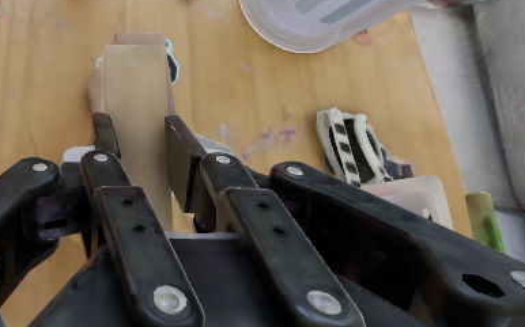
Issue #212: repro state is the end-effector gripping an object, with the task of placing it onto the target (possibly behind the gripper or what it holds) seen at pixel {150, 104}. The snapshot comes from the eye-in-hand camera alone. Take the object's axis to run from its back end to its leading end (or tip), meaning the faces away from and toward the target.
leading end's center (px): (130, 140)
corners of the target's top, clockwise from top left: (114, 31), (164, 31), (190, 188), (132, 190)
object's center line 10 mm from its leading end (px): (135, 137)
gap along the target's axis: 7.7 mm
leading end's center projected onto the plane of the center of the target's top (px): (126, 144)
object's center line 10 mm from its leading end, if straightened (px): (137, 134)
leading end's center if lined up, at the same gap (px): (155, 99)

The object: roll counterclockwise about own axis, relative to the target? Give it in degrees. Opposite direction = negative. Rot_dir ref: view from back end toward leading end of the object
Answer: -4

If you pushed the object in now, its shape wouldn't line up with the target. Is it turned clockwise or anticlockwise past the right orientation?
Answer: It's turned clockwise past it.

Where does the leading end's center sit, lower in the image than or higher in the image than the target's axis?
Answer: lower

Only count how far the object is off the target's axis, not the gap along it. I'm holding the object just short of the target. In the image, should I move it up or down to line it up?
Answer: up

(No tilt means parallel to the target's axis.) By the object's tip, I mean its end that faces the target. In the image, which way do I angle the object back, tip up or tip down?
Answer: Tip down

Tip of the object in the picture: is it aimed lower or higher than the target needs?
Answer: higher

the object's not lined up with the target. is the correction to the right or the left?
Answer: to the right

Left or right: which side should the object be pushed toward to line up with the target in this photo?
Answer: right
